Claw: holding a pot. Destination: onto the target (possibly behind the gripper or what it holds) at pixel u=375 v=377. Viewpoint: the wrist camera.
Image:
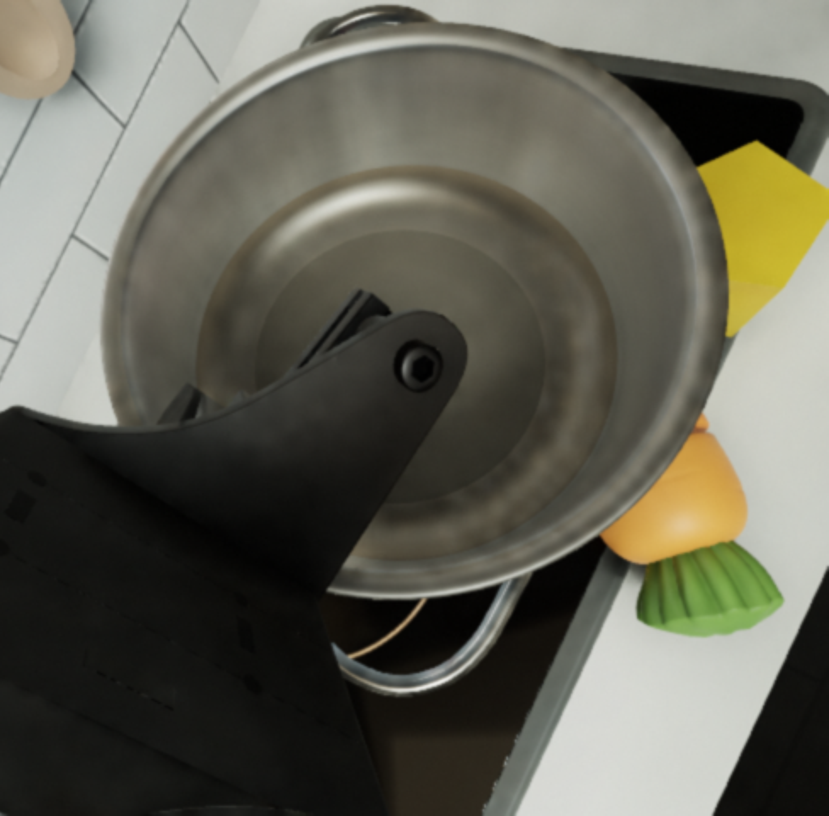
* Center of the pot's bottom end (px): (392, 360)
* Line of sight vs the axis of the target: 19 deg
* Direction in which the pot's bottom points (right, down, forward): [0.23, 0.23, 0.95]
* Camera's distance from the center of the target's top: 22.2 cm
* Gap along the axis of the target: 48.1 mm
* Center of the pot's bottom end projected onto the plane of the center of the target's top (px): (419, 396)
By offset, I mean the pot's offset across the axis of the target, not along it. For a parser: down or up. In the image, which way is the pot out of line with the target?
down
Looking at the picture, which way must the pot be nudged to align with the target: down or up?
Up
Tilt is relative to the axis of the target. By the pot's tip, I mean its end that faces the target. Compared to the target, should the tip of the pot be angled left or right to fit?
Right.
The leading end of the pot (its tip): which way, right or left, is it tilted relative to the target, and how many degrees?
Left, 8°
